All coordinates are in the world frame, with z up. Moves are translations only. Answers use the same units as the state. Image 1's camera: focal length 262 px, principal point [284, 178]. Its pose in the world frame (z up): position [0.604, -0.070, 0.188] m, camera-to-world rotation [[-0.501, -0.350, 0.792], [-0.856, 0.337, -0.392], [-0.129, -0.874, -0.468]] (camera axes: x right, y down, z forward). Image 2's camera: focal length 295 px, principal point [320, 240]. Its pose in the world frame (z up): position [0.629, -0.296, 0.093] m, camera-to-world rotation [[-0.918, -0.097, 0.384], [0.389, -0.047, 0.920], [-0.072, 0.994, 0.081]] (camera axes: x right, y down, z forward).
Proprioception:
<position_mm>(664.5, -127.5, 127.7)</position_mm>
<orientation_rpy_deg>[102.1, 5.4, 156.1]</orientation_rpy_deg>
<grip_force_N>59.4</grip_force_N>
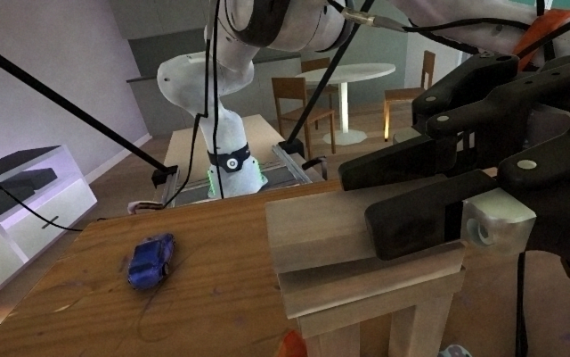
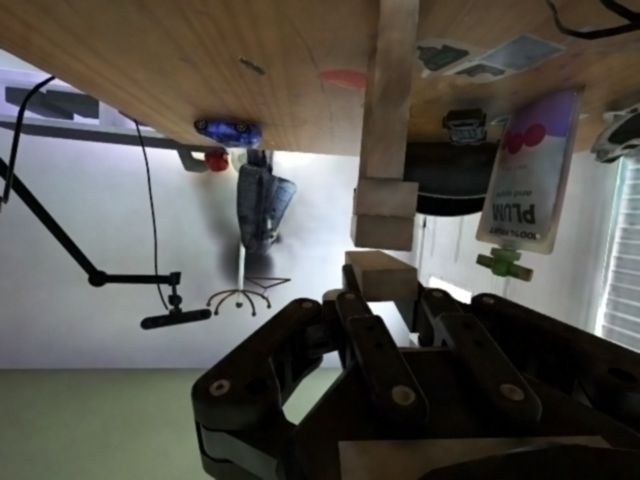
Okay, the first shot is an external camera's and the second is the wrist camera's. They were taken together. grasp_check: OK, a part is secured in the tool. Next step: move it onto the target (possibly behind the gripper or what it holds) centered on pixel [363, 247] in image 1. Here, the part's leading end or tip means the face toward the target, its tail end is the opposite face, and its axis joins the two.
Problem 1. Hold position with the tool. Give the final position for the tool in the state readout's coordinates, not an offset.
(664.5, -127.5, 127.7)
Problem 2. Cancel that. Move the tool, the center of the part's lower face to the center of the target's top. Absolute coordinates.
(664.8, -127.9, 119.2)
